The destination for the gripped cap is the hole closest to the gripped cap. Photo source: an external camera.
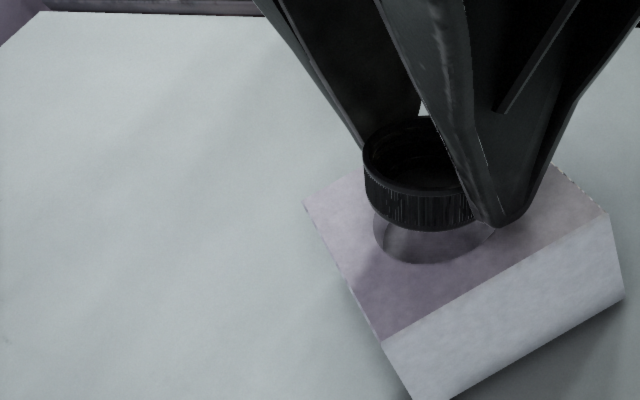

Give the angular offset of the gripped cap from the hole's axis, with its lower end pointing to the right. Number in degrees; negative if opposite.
-18
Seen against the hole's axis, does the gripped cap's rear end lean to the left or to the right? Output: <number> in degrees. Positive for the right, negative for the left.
+18
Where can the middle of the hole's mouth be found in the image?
[437, 210]
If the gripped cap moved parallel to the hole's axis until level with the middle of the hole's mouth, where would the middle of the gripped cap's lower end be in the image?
[436, 210]
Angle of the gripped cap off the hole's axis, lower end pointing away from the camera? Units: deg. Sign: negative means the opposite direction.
-4
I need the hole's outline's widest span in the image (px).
138 px
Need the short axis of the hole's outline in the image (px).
96 px
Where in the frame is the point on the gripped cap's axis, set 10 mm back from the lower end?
[430, 159]
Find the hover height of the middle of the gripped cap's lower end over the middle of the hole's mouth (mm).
5 mm
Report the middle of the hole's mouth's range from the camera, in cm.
18.3 cm
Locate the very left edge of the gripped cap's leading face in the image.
[368, 204]
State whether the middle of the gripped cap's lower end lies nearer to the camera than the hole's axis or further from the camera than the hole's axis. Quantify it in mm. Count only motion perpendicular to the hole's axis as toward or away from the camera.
0 mm
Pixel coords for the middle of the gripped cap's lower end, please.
[430, 195]
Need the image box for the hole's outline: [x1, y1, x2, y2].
[372, 161, 505, 264]
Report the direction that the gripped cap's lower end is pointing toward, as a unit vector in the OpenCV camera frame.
[0.08, 0.79, 0.60]
